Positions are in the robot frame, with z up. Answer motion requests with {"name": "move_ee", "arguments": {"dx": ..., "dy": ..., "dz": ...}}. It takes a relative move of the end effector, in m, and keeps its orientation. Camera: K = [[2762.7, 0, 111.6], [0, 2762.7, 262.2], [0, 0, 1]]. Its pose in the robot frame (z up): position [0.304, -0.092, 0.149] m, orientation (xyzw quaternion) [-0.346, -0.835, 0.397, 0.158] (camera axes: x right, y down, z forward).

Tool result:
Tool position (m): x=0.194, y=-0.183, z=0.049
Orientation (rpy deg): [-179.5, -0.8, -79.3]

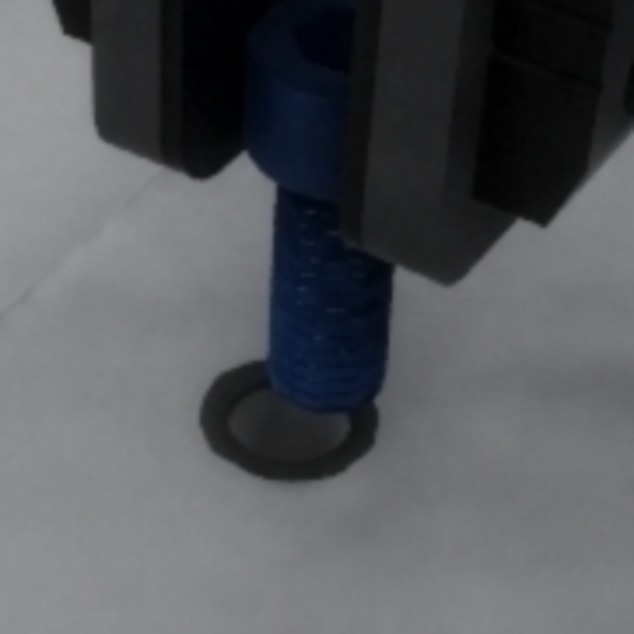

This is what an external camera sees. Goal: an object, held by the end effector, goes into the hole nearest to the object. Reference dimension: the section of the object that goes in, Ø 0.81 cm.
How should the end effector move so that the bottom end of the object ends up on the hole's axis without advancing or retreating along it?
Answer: {"name": "move_ee", "arguments": {"dx": -0.001, "dy": -0.004, "dz": 0.000}}
